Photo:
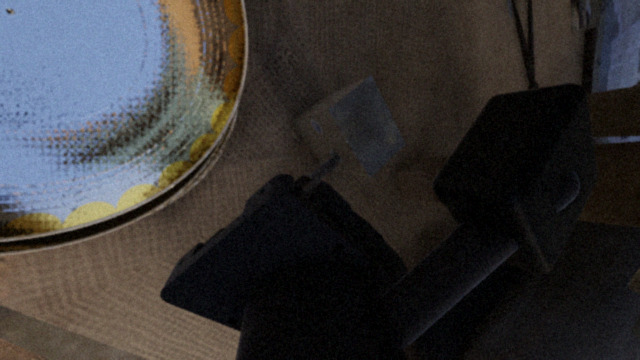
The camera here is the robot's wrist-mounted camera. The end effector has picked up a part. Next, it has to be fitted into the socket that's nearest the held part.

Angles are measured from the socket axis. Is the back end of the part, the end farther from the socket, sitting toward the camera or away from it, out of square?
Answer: Away from it
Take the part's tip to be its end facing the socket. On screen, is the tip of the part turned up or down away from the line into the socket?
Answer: down
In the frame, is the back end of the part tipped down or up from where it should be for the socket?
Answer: up
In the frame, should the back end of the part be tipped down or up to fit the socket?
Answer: down
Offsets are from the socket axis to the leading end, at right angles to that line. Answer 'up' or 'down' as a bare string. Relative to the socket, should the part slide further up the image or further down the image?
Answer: up
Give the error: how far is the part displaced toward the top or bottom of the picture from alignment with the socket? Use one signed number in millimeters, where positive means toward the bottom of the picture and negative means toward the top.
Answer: +2.9 mm
